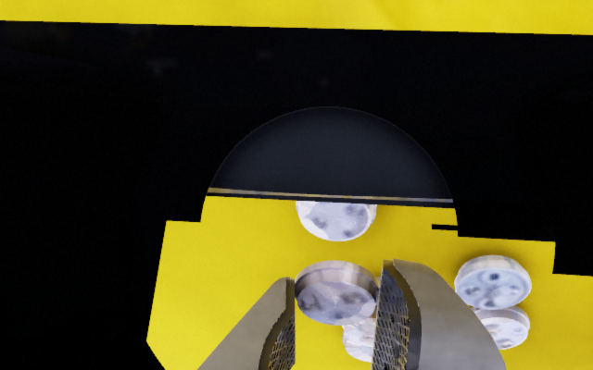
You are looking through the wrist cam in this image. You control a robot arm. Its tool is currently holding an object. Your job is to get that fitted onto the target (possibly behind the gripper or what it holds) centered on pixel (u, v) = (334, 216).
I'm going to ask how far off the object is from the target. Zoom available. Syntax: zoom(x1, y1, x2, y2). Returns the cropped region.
zoom(220, 150, 440, 370)
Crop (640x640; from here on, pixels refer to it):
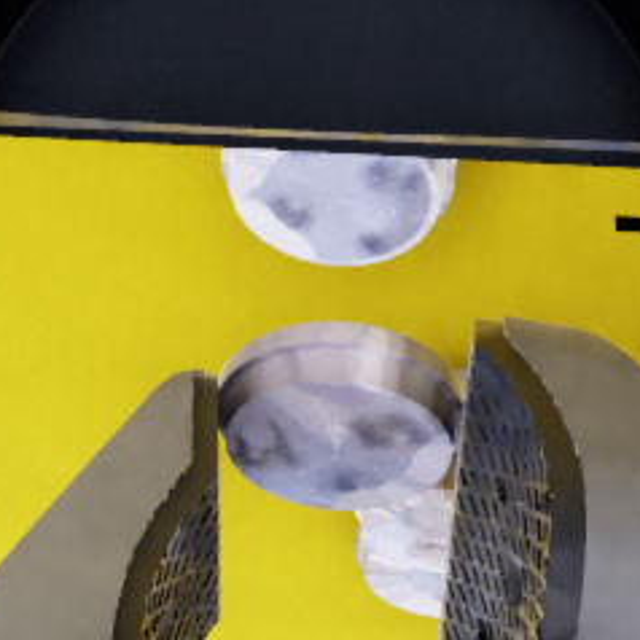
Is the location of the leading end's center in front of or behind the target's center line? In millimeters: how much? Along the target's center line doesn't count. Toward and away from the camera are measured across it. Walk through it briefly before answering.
Leading end at (339, 396), target at (333, 195)
Gap along the axis ≈ 17.6 mm
Pushed straight on, it lands at (353, 271)
Its miss has a component of 73.1 px away from the viewer
Scale that way ≈ 6.14 px/mm
Offset = 73.1 / 6.14 = 11.9 mm
Final answer: 11.9 mm behind
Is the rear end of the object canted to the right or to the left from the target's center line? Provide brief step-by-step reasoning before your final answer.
Leading end at (339, 396)
10 mm back along its center line: (336, 479)
If it were straight, that would be at (330, 477)
The difference has a component of 5.5 px to the right
At about 10.09 px/mm, that's 5.5 / 10.09 = 0.5 mm
Its rear end leans asin(0.5 / 10) = 3° that way, so its leading end points to the left
Final answer: Right
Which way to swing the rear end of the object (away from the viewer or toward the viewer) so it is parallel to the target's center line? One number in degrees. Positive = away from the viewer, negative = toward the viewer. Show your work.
Leading end at (339, 396)
10 mm back along its center line: (336, 479)
If it were straight, that would be at (330, 477)
The difference has a component of 0.8 px away from the viewer
At about 5.7 px/mm, that's 0.8 / 5.7 = 0.1 mm
Its rear end leans asin(0.1 / 10) = 1° that way, so its leading end points toward the viewer
Final answer: -1
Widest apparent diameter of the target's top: 214 px
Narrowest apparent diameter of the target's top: 150 px
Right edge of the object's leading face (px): (463, 407)
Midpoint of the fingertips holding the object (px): (339, 397)
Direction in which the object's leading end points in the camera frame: [0.10, -0.67, 0.73]
